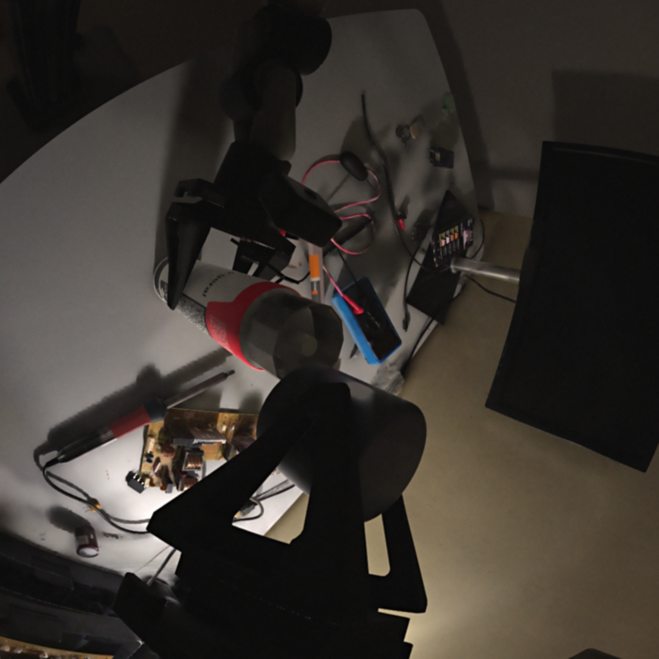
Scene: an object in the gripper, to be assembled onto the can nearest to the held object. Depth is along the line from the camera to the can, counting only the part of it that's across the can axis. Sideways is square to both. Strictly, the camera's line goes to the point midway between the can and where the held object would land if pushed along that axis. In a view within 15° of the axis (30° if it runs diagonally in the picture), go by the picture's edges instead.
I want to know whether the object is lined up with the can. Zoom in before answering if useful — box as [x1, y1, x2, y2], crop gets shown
[140, 160, 440, 460]
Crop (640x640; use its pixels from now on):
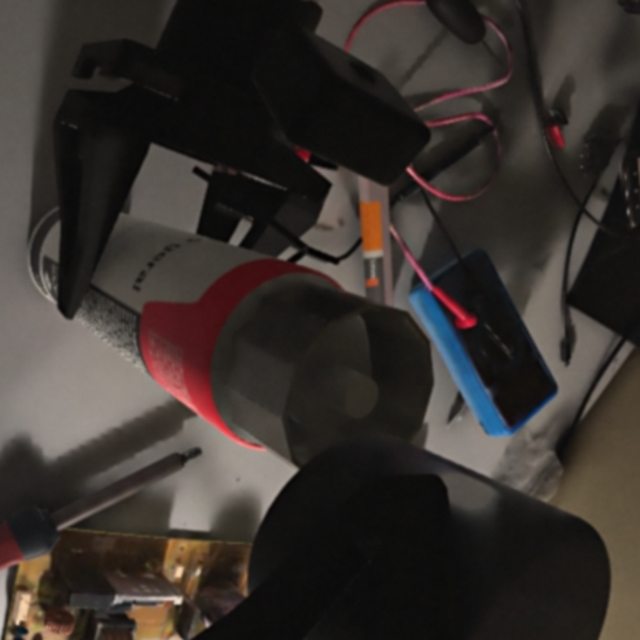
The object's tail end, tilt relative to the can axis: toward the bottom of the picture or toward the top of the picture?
up
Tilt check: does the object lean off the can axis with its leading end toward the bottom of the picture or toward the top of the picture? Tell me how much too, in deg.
3° down
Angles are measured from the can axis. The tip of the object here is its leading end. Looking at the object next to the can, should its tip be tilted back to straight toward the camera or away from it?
Its tip should be tilted back toward the camera.
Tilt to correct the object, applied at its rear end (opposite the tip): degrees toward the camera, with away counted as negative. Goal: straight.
-3°
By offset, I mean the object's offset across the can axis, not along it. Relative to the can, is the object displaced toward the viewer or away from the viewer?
Toward the viewer
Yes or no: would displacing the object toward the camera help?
No
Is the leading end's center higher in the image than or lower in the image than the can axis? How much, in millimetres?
31.4 mm lower
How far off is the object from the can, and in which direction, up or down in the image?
31.4 mm down
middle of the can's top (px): [365, 399]
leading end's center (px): [353, 551]
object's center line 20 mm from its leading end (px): [415, 590]
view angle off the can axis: 45°
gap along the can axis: 22.2 mm
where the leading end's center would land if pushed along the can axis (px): [295, 509]
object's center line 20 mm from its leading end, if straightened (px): [416, 595]
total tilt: 4°
